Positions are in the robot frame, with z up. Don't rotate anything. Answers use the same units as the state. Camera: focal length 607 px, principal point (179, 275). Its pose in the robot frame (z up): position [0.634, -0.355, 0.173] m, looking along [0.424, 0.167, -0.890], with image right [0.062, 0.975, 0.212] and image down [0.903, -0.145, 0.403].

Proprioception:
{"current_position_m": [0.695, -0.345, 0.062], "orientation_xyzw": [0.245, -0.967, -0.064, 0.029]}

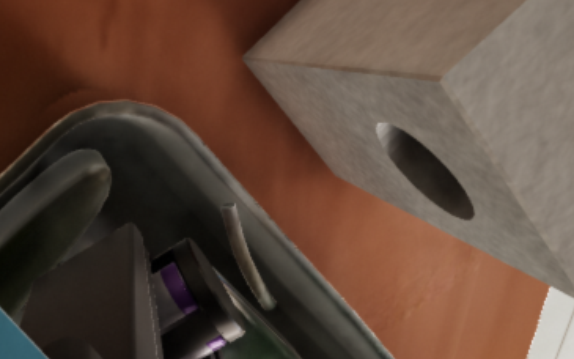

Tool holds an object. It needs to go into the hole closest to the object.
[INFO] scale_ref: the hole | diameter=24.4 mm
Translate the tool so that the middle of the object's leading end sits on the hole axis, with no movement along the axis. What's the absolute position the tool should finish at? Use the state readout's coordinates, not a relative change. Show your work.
Now at [0.695, -0.345, 0.062]
Move by [0.008, 0.006, 0.003]
x: 0.695 + 0.008 = 0.703
y: -0.345 + 0.006 = -0.339
z: 0.062 + 0.003 = 0.065
Final answer: [0.703, -0.339, 0.065]
